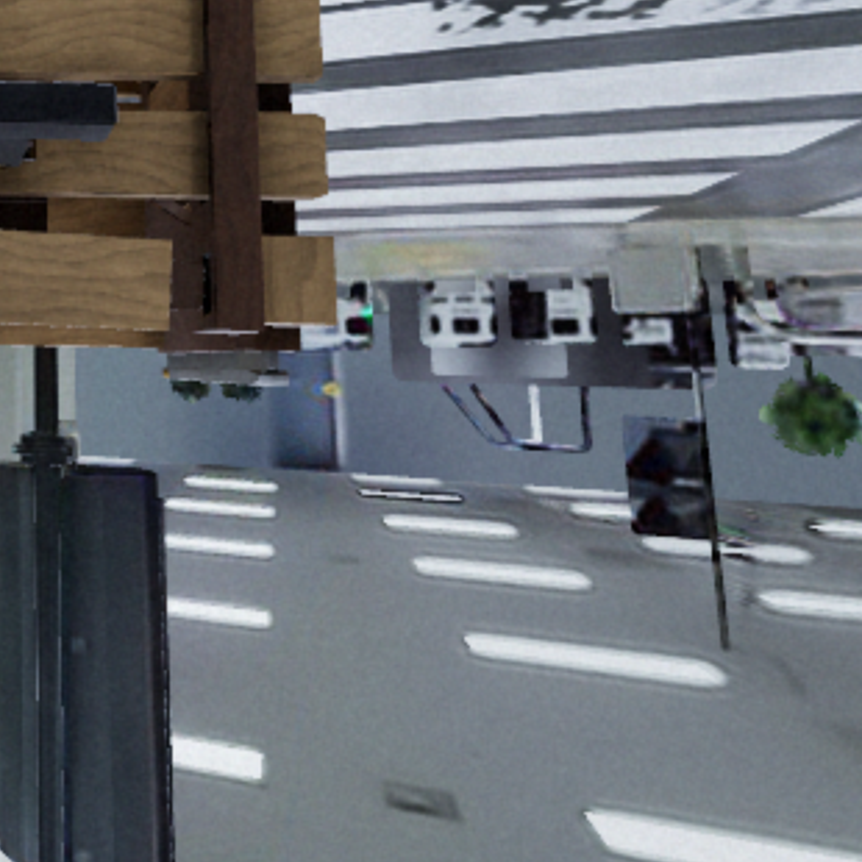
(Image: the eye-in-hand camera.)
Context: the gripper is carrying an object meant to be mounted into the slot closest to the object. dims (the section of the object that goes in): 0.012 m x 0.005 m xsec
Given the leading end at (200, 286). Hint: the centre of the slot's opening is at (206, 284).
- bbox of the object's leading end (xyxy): [195, 264, 206, 310]
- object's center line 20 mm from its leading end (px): (125, 282)
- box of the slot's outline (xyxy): [202, 254, 210, 314]
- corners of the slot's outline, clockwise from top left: (202, 257), (209, 254), (210, 312), (203, 314)
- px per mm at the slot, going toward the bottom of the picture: 4.0
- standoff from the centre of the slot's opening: 2.1 mm
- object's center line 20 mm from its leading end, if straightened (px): (120, 285)
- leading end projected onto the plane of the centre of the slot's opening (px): (209, 286)
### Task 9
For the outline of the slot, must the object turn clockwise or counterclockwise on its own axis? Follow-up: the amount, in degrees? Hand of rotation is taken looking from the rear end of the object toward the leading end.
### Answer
6° counterclockwise
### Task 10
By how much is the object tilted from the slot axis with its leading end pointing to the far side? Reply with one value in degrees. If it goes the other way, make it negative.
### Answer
+12
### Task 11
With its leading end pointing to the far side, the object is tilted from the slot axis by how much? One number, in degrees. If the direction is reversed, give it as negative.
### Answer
+12
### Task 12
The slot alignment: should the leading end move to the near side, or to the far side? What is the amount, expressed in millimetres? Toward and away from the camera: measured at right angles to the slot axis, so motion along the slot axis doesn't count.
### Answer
Can't tell exactly from this view: probably between 6.0 mm to the near side and 5.0 mm to the far side. A closer look or another angle would help.
